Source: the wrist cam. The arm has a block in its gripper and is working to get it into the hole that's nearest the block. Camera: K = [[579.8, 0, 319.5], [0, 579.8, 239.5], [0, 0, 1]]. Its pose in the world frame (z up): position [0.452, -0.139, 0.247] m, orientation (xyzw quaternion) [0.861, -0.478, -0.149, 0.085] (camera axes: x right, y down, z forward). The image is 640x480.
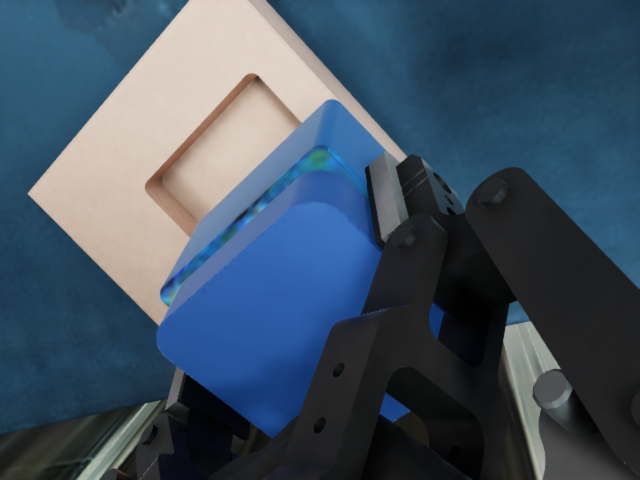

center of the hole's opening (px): (253, 194)
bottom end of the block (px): (330, 231)
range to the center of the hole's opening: 22.5 cm
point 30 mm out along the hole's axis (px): (228, 213)
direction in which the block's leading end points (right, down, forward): [0.08, -0.48, 0.88]
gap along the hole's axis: 28.5 mm
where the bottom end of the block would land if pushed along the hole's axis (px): (342, 210)
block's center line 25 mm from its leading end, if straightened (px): (316, 255)
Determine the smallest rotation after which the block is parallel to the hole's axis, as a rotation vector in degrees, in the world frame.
[-11, 7, 0]
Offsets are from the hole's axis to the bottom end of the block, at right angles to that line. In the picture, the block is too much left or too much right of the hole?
Too much right
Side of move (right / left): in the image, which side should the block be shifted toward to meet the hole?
Left
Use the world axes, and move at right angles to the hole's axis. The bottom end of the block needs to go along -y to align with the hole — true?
no
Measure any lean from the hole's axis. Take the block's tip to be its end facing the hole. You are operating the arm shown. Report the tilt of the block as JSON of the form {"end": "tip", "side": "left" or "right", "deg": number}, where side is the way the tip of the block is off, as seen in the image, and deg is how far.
{"end": "tip", "side": "left", "deg": 6}
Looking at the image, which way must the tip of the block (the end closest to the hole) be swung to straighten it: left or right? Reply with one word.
right
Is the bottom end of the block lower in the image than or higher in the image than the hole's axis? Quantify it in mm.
5.0 mm lower
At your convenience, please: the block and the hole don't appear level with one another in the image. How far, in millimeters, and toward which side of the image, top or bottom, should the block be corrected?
Toward the top, 5.0 mm
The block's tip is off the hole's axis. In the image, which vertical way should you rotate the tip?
Down
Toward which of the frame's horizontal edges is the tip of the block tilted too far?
Toward the top edge
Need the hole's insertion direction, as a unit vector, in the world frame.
[0.00, 0.00, -1.00]
